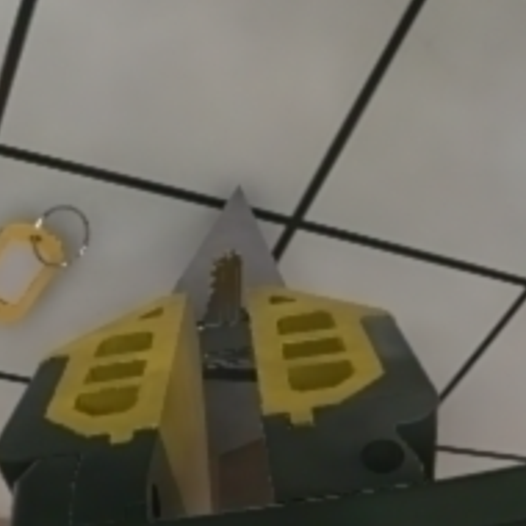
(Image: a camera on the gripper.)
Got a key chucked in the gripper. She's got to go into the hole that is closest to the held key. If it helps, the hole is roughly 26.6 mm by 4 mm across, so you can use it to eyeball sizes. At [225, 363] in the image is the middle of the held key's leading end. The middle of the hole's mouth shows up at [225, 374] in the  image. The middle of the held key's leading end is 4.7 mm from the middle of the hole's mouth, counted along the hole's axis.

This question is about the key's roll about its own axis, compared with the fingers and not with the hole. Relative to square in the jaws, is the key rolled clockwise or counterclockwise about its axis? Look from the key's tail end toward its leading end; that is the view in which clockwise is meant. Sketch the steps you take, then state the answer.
Across its leading end, its midline runs from [183, 370] to [266, 355]
Square in the fingers, that would run from [183, 366] to [267, 359]
So it's rolled about 5° counterclockwise
Answer: Counterclockwise
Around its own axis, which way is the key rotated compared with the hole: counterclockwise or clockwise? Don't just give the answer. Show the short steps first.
Across its leading end, its midline runs from [183, 370] to [266, 355]
Matched to the hole, that would run from [183, 361] to [267, 365]
So it's rolled about 14° counterclockwise
Answer: Counterclockwise
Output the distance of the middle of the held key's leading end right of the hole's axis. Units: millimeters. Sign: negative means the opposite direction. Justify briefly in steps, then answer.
Leading end at [225, 363], hole at [225, 374]
Gap along the axis ≈ 4.7 mm
Pushed straight in, it lands at [225, 375]
Its miss has a component of 0.2 px right
Scale that way ≈ 4.1 px/mm
Offset = 0.2 / 4.1 = 0.0 mm
Answer: 0.0
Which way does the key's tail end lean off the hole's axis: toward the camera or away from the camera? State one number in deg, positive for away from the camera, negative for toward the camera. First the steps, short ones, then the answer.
If it were straight, the key would be seen about 41° from end-on
It's seen about 24° from end-on
Its tail end leans 41 - 24 = 17° toward the camera, so its leading end points away from the camera
Answer: -17
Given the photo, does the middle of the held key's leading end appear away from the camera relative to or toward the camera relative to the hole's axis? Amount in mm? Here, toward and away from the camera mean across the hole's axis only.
0.5 mm toward
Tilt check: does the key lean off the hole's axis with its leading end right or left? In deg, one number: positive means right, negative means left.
0
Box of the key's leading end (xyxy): [183, 352, 267, 374]
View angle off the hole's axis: 40 degrees
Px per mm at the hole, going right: 4.1
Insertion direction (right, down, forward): [-0.01, 0.74, 0.67]
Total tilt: 17 degrees
